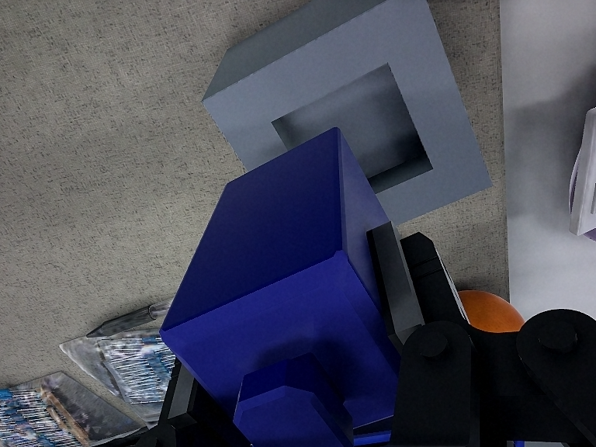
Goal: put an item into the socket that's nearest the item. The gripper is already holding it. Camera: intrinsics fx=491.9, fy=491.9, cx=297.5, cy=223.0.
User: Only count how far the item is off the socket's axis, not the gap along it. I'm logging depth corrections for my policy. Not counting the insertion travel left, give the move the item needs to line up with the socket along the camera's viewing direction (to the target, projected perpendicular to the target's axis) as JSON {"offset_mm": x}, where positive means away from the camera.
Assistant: {"offset_mm": -5.5}

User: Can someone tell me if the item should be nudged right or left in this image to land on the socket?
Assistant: It should be nudged right.

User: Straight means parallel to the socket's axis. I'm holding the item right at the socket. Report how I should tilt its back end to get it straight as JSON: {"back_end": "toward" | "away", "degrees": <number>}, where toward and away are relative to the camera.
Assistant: {"back_end": "away", "degrees": 6}

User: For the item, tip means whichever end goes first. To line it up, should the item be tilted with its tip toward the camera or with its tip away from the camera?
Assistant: Tilt it 6° with its tip toward the camera.

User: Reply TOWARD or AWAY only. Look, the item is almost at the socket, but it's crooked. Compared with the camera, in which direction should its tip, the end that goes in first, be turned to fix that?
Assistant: TOWARD

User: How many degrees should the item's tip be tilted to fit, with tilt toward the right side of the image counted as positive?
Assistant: -2°

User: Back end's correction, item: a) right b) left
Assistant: a

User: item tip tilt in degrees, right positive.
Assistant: 2

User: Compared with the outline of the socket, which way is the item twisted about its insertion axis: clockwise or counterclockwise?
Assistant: It's twisted counterclockwise.

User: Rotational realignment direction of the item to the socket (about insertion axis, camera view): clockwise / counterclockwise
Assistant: clockwise

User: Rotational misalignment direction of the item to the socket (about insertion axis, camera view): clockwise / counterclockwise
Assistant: counterclockwise
